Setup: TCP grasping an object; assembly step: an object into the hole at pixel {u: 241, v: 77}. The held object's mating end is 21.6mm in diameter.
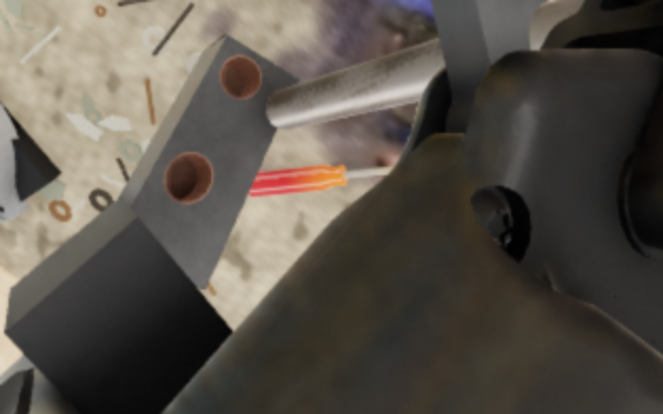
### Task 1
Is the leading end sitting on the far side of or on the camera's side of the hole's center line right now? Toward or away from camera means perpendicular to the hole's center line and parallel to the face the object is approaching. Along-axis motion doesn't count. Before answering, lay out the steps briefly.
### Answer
Leading end at (281,110), hole at (241,77)
Gap along the axis ≈ 14.9 mm
Pushed straight in, it lands at (270,113)
Its miss has a component of 15.8 px away from the camera
Scale that way ≈ 1.66 px/mm
Offset = 15.8 / 1.66 = 9.5 mm
Answer: Far side
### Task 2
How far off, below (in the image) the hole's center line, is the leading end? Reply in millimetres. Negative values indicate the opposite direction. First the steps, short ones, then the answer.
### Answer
Leading end at (281,110), hole at (241,77)
Gap along the axis ≈ 14.9 mm
Pushed straight in, it lands at (270,113)
Its miss has a component of 44.0 px down in the image
Scale that way ≈ 1.78 px/mm
Offset = 44.0 / 1.78 = 24.7 mm
Answer: 24.7
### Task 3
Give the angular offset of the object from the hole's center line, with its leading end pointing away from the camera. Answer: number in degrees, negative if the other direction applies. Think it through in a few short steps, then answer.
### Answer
If it were straight, the object would be seen about 27° from end-on
It's seen about 35° from end-on
Its tail end leans 35 - 27 = 8° away from the camera, so its leading end points towards the camera
Answer: -8
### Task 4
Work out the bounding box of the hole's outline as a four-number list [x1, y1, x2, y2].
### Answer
[221, 56, 260, 97]
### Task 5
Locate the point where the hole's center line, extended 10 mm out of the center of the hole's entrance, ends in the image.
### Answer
(248,73)
